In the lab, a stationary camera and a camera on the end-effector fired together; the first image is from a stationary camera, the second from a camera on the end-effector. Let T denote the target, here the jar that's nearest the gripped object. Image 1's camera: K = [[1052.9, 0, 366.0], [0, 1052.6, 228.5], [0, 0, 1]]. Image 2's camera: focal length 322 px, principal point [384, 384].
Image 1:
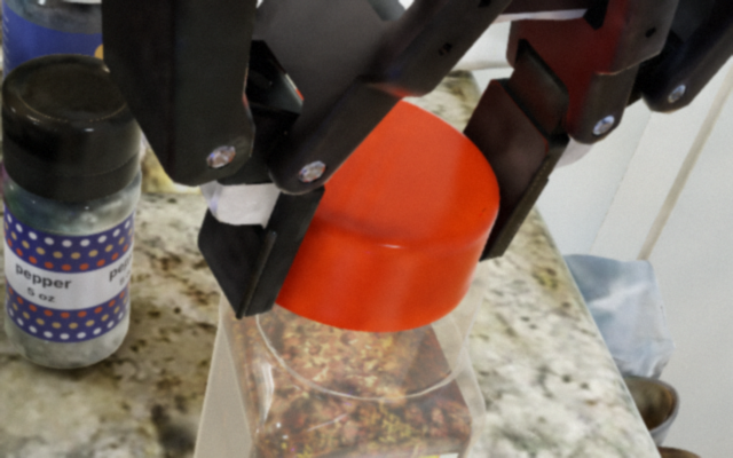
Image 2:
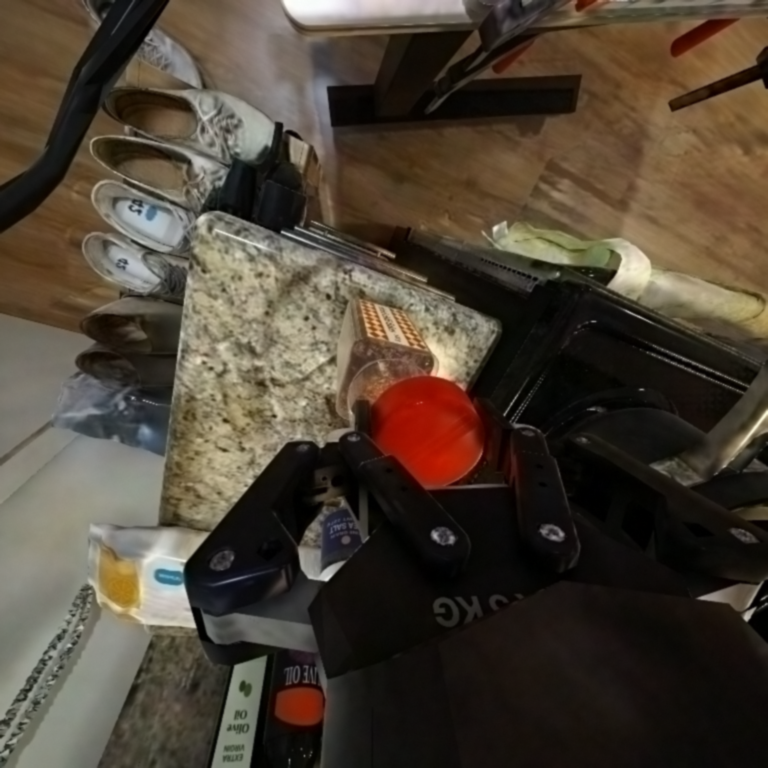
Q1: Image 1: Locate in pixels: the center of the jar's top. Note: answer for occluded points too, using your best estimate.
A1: [381, 249]
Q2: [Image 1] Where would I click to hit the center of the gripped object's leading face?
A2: [346, 237]
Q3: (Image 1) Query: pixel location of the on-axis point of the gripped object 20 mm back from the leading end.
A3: [370, 164]
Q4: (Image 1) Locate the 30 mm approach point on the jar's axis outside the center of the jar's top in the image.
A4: [411, 144]
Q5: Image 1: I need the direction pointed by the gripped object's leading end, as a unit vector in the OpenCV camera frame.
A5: [-0.25, 0.75, 0.61]
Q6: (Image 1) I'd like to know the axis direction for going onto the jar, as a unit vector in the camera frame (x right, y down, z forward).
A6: [-0.20, 0.75, 0.63]
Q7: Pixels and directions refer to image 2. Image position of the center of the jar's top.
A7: [395, 417]
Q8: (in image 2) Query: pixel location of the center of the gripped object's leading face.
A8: [420, 423]
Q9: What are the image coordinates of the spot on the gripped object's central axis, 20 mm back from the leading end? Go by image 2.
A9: [427, 447]
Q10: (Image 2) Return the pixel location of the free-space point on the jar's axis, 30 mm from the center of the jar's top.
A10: [406, 453]
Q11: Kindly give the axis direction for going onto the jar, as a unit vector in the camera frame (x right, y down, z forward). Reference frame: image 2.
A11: [-0.13, -0.48, 0.87]
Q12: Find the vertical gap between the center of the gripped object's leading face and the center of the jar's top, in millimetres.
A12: 8 mm
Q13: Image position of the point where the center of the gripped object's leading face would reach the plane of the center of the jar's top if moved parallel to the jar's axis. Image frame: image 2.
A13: [417, 414]
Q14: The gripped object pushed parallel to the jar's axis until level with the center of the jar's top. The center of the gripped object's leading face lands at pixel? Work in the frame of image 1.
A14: [339, 265]
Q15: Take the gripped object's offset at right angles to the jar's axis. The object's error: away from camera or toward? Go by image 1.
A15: Toward the camera.
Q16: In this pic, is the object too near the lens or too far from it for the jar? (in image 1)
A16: Too near
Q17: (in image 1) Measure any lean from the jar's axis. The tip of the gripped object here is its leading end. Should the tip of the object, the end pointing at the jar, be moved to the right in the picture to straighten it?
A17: Yes
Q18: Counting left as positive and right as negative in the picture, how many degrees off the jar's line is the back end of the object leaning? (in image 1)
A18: -3°
